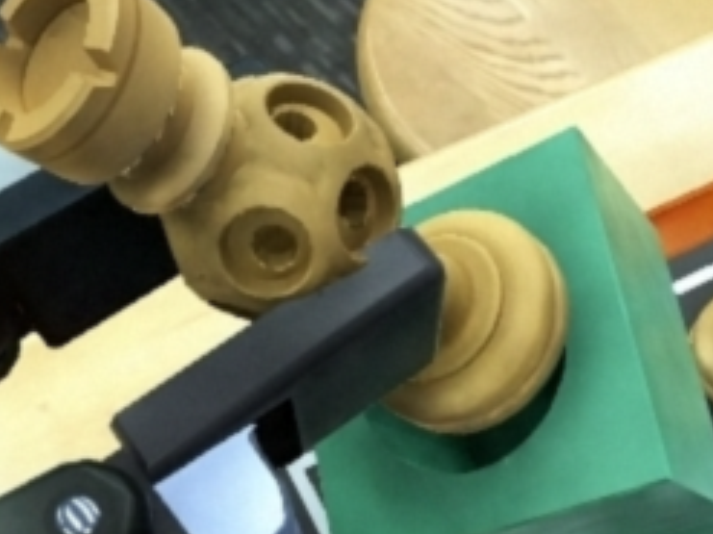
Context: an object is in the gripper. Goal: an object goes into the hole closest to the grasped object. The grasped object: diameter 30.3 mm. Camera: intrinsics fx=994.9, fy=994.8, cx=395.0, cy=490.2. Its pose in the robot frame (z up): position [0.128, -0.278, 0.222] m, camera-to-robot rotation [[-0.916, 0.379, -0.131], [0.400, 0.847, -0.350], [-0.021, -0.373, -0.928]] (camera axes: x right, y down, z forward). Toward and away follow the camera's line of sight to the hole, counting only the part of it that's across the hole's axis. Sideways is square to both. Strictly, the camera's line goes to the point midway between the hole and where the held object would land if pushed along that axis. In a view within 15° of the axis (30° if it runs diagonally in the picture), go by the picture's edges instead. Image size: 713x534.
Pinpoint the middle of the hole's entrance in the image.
x=456, y=359
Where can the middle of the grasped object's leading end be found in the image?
x=474, y=332
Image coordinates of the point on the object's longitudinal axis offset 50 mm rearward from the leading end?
x=242, y=174
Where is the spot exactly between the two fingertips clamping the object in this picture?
x=353, y=208
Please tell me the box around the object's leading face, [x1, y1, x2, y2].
[385, 232, 573, 435]
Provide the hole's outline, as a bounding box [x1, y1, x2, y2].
[357, 246, 565, 474]
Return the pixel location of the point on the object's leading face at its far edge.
x=401, y=292
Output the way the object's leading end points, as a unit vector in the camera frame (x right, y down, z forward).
[0.53, 0.18, 0.83]
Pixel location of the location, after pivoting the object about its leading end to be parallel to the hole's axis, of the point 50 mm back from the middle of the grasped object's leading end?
x=257, y=201
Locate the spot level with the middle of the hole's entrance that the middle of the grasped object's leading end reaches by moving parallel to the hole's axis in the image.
x=487, y=340
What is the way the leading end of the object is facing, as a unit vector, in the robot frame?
[-0.52, 0.08, -0.85]
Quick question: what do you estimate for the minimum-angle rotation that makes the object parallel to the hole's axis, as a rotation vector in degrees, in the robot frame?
[-4, 0, 2]
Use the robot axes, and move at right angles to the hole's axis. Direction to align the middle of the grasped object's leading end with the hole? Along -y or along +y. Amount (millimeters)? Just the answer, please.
-y, 0.4 mm
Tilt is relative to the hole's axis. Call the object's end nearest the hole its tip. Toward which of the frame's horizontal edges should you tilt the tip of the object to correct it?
Toward the top edge
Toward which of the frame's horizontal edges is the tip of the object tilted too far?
Toward the bottom edge
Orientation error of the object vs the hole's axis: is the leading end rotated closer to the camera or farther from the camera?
Closer
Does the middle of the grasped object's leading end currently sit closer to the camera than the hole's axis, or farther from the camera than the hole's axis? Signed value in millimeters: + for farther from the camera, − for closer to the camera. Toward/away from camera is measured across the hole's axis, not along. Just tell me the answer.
-3.0
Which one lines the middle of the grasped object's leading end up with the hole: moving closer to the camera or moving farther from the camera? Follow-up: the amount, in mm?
Farther, 3.0 mm
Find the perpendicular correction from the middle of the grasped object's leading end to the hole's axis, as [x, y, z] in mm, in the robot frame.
[4.7, -0.4, -2.9]
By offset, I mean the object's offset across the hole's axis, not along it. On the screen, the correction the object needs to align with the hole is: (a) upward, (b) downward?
(b) downward
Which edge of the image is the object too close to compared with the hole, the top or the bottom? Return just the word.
top
